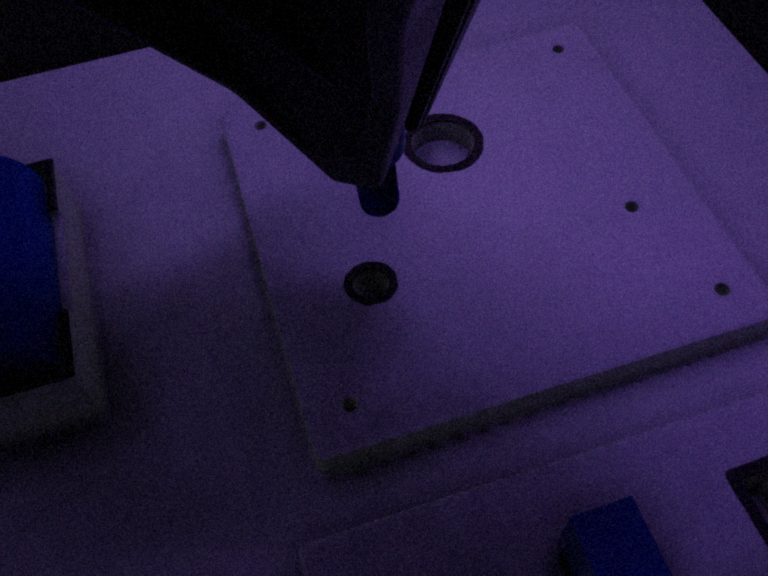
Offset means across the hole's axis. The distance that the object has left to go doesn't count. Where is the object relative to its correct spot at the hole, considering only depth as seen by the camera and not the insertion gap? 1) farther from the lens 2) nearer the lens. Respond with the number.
1

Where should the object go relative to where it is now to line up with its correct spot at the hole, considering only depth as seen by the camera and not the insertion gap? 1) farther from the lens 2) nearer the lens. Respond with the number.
2

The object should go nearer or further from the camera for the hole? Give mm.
Nearer, 1 mm.

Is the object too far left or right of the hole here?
right

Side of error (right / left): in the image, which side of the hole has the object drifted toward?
Right

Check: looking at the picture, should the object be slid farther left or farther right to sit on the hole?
Farther left

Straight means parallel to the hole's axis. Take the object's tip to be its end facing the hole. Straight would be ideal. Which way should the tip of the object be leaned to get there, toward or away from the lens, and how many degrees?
Toward the lens, 9°

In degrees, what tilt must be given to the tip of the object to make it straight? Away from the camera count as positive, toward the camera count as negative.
-9°

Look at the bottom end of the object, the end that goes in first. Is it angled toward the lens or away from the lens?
away
